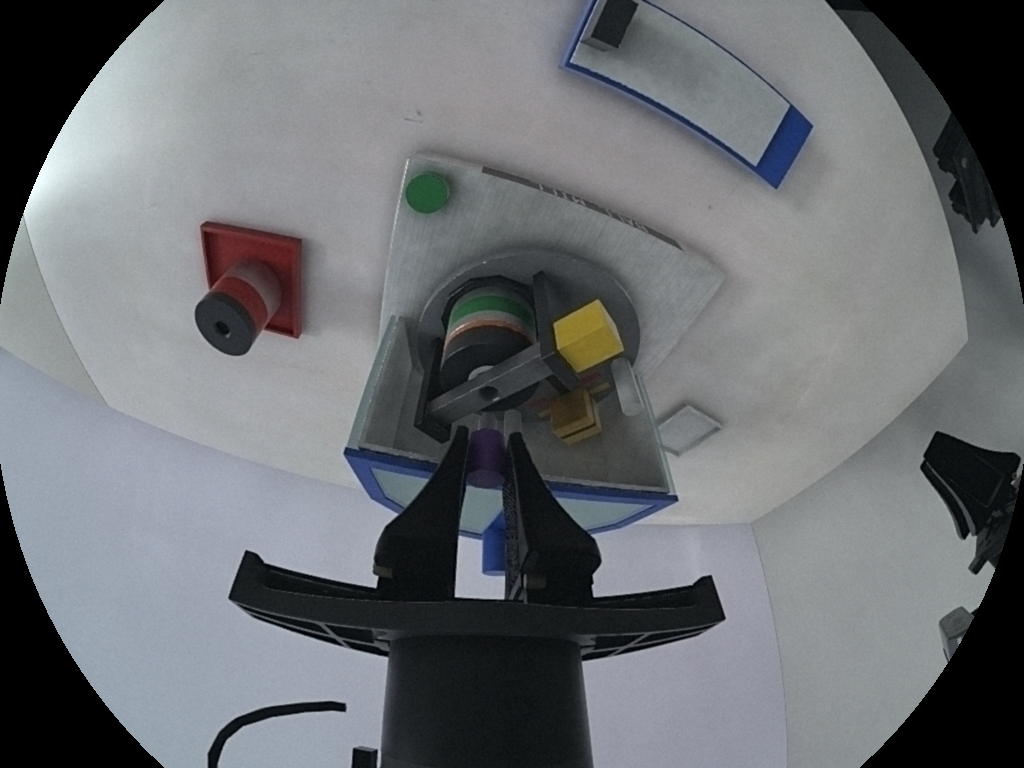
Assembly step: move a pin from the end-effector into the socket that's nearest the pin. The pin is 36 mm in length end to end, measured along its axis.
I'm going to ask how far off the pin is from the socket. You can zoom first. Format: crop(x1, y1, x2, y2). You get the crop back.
crop(430, 360, 570, 500)
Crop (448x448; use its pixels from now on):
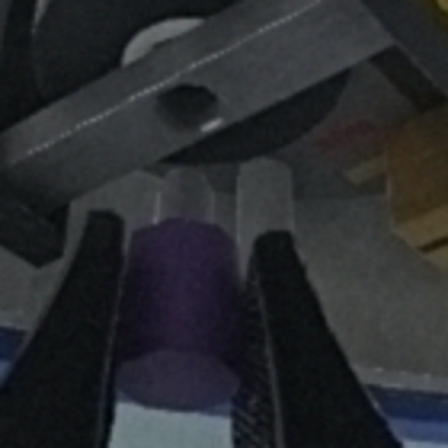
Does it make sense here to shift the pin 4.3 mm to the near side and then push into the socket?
No. Tilt the pin's back end 3.4° to the far side, pivoting on its leading end. Then make that move, and push it straight in.
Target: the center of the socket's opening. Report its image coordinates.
[189, 109]
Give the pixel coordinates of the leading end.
[185, 178]
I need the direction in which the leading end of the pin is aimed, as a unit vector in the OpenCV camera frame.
[-0.01, -0.70, 0.71]
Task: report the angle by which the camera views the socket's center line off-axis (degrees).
49.5°
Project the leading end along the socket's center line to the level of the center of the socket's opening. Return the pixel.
[187, 126]
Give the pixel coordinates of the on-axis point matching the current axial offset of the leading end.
[187, 161]
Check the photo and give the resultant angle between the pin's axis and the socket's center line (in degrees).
3.4°
